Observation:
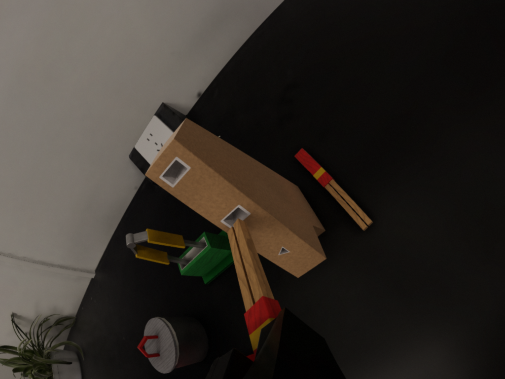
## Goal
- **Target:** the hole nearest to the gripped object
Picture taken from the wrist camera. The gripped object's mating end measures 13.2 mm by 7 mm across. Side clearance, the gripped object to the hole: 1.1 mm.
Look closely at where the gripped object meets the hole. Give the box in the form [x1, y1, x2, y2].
[170, 180, 290, 300]
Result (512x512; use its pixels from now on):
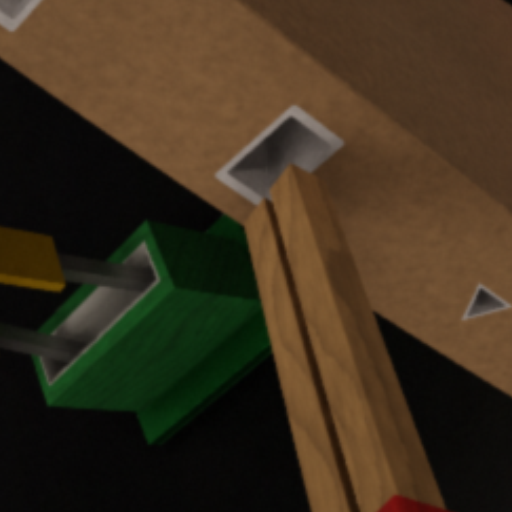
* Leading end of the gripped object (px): [284, 202]
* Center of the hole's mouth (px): [279, 159]
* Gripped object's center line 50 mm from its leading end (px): [350, 427]
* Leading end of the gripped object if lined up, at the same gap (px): [280, 191]
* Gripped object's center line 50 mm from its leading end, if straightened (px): [301, 462]
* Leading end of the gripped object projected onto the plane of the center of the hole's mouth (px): [282, 170]

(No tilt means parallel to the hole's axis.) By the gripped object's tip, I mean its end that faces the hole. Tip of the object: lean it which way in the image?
Right

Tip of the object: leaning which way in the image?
Left

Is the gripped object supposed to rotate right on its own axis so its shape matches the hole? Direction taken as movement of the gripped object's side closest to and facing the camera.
Yes

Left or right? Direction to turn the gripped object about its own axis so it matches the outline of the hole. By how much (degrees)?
Right, 7°

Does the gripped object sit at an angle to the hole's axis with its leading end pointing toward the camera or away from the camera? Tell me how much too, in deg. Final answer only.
Away, 7°

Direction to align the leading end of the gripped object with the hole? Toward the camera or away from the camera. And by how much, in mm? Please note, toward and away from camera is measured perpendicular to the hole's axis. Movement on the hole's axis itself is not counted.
Toward, 2.2 mm

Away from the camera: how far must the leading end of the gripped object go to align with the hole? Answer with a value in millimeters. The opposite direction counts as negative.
-2.2
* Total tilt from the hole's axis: 10°
